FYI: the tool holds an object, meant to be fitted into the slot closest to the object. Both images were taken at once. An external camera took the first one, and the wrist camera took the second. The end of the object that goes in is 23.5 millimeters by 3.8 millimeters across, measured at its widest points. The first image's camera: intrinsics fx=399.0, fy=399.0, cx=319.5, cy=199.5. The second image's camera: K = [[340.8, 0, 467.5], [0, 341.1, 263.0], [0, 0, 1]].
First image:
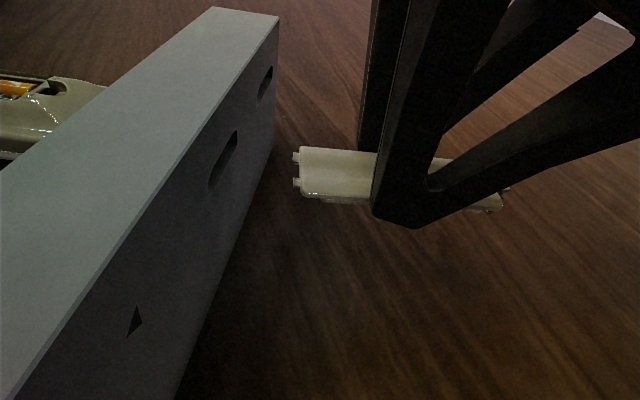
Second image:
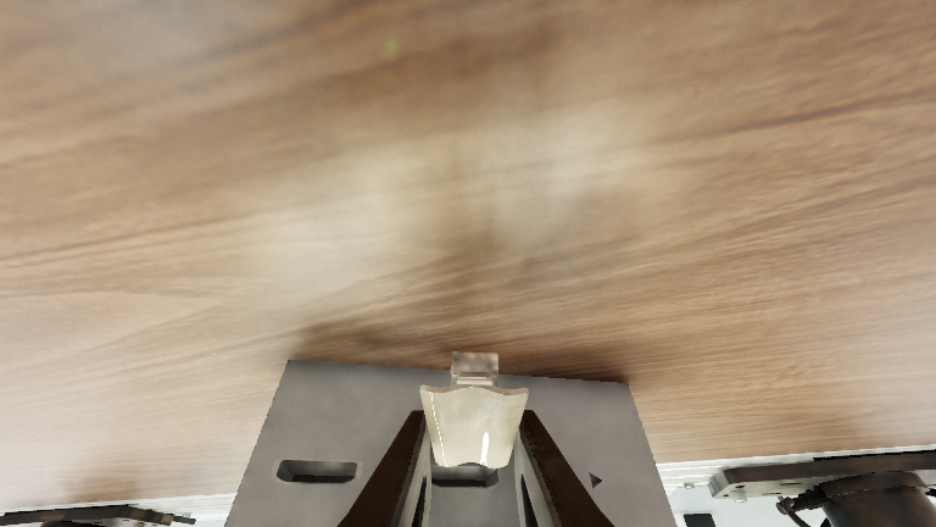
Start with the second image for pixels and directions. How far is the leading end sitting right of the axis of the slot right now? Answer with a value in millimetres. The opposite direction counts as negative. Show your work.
Leading end at (471, 462), slot at (463, 476)
Gap along the axis ≈ 19.1 mm
Pushed straight in, it lands at (462, 476)
Its miss has a component of 0.6 px left
Scale that way ≈ 2.66 px/mm
Offset = 0.6 / 2.66 = 0.2 mm
Final answer: -0.2

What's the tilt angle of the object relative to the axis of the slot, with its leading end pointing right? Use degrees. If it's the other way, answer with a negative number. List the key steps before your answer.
Leading end at (471, 462)
50 mm back along its center line: (473, 398)
If it were straight, that would be at (510, 403)
The difference has a component of 35.3 px left
At about 4.32 px/mm, that's 35.3 / 4.32 = 8.2 mm
Its rear end leans asin(8.2 / 50) = 9° that way, so its leading end points right
Final answer: 9

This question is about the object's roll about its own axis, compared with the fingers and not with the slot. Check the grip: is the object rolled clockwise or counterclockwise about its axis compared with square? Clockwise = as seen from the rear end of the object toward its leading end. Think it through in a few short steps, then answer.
Across its leading end, its midline runs from (447, 461) to (496, 463)
Square in the fingers, that would run from (447, 462) to (496, 462)
So it's rolled about 2° clockwise
Final answer: Clockwise

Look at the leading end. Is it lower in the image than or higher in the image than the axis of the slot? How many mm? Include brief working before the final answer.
Leading end at (471, 462), slot at (463, 476)
Gap along the axis ≈ 19.1 mm
Pushed straight in, it lands at (462, 476)
Its miss has a component of 0.1 px down in the image
Scale that way ≈ 3.11 px/mm
Offset = 0.1 / 3.11 = 0.0 mm
Final answer: 0.0 mm

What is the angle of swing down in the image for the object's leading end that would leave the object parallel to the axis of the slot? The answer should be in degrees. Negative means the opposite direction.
-1
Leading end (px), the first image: (292, 169)
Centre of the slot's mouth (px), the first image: (224, 159)
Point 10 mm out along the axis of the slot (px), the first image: (260, 164)
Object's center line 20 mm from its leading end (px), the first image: (363, 175)
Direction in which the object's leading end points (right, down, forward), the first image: [-0.99, -0.07, -0.13]
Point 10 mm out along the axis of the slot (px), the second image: (467, 469)
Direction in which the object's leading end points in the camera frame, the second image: [0.00, 0.71, 0.71]
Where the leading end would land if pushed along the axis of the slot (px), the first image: (224, 158)

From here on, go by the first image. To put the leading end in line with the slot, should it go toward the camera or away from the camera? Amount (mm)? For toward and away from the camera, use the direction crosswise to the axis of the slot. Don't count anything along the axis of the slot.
Toward, 0.2 mm
